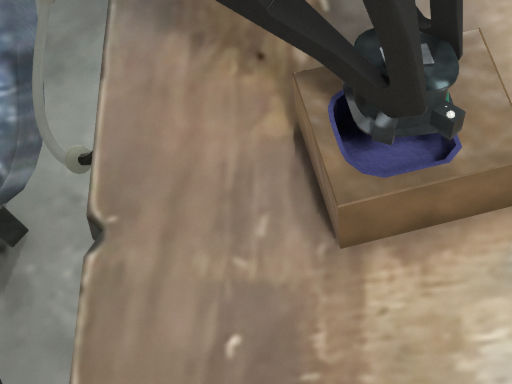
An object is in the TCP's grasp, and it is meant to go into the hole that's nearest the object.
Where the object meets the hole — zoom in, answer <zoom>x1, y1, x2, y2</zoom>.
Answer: <zoom>292, 10, 512, 230</zoom>
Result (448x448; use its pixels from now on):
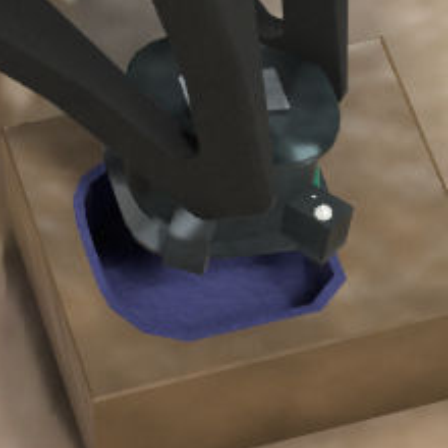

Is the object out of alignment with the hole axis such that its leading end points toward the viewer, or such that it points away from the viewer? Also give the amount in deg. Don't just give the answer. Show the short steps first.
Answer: If it were straight, the object would be seen about 38° from end-on
It's seen about 46° from end-on
Its top leans 46 - 38 = 8° away from the viewer, so its leading end points toward the viewer
Final answer: toward, 8°

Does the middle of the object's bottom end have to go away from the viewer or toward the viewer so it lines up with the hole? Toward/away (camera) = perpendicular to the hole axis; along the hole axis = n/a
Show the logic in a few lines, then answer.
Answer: Leading end at [218, 191], hole at [204, 234]
Gap along the axis ≈ 13.0 mm
Pushed straight in, it lands at [219, 239]
Its miss has a component of 5.0 px toward the viewer
Scale that way ≈ 4.65 px/mm
Offset = 5.0 / 4.65 = 1.1 mm
Final answer: away

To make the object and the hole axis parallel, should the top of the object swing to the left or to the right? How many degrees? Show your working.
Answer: Leading end at [218, 191]
10 mm back along its center line: [227, 149]
If it were straight, that would be at [217, 154]
The difference has a component of 9.5 px to the right
At about 6.06 px/mm, that's 9.5 / 6.06 = 1.6 mm
Its top leans asin(1.6 / 10) = 9° that way, so its leading end points to the left
Final answer: left, 9°
